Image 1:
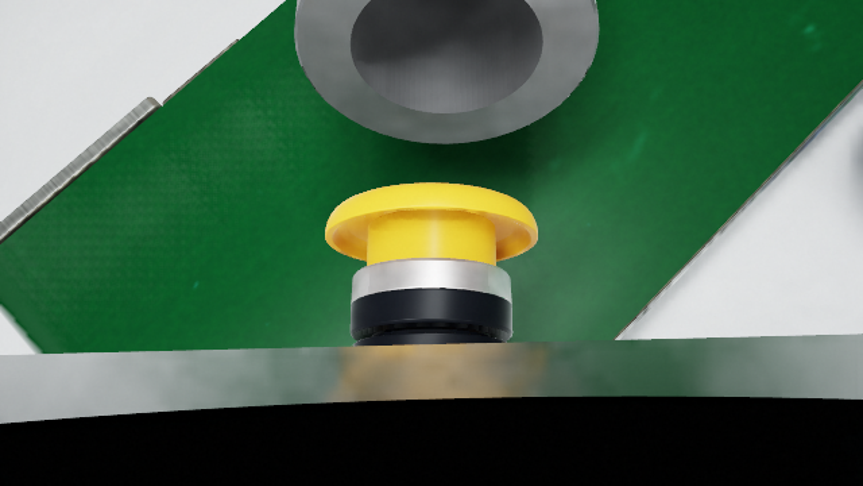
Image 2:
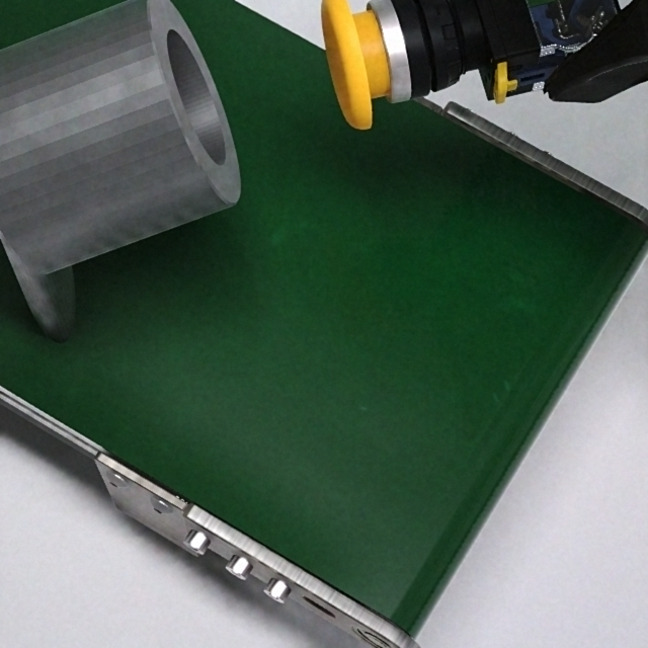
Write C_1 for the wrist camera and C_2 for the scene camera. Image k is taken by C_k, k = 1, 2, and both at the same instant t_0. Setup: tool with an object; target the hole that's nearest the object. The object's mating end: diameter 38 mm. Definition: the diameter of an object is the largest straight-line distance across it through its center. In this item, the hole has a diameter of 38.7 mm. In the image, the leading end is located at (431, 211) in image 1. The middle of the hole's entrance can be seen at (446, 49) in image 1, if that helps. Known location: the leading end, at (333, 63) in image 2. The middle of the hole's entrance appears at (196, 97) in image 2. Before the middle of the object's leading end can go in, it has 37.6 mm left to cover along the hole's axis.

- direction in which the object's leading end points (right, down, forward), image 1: [0.00, -0.96, 0.30]
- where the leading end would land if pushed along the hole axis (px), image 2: (203, 112)
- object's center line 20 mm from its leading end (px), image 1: (431, 319)
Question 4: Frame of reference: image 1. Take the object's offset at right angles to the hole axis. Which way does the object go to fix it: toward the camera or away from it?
Toward the camera, 3.1 mm.
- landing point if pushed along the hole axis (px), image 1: (430, 60)
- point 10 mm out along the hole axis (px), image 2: (231, 84)
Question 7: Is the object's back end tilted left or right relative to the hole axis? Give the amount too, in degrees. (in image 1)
left, 0.4°
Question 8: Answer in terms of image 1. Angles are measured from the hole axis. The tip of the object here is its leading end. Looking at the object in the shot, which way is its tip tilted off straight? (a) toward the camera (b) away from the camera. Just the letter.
a
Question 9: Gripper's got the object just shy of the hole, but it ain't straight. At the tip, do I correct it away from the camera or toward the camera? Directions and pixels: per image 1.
Away
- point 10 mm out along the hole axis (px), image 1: (447, 86)
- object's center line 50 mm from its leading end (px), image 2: (514, 20)
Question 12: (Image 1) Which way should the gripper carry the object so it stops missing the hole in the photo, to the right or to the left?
It should carry it to the right.
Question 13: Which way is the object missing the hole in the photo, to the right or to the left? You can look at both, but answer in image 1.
It's missing it to the left.
